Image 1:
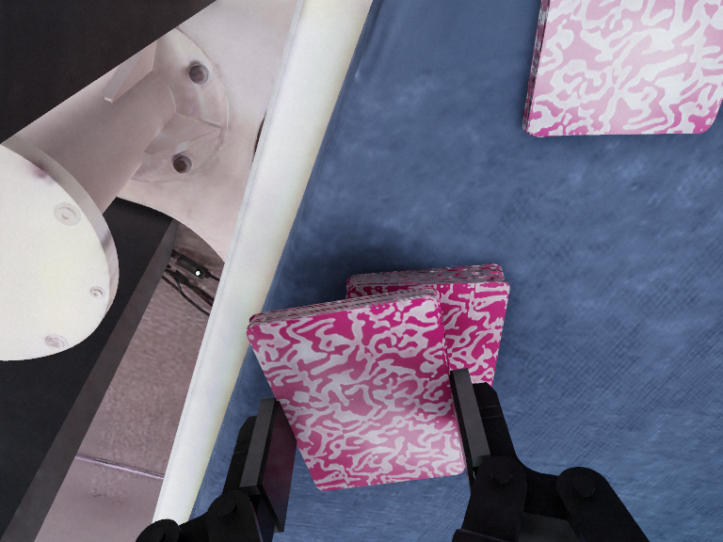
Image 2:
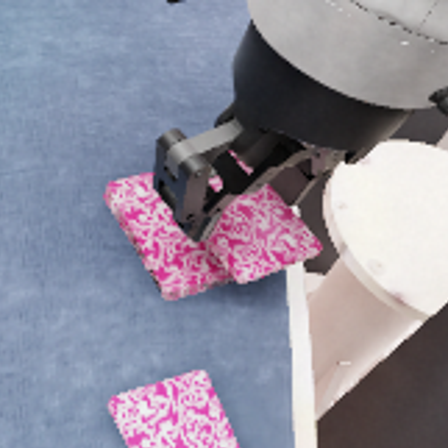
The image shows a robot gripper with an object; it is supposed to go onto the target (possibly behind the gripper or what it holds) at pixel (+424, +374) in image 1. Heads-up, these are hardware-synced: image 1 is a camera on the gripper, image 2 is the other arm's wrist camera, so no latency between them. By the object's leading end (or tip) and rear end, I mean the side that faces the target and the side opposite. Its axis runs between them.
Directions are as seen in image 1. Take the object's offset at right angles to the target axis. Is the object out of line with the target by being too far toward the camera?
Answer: Yes
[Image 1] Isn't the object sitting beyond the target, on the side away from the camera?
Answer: No
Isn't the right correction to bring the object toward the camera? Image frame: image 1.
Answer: No
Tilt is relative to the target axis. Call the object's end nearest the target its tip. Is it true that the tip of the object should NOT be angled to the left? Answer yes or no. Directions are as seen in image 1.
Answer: no
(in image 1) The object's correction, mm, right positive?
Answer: 22 mm
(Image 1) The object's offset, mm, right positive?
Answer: -22 mm
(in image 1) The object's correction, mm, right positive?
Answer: 22 mm
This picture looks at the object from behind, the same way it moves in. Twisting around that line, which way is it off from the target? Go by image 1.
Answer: Counterclockwise.
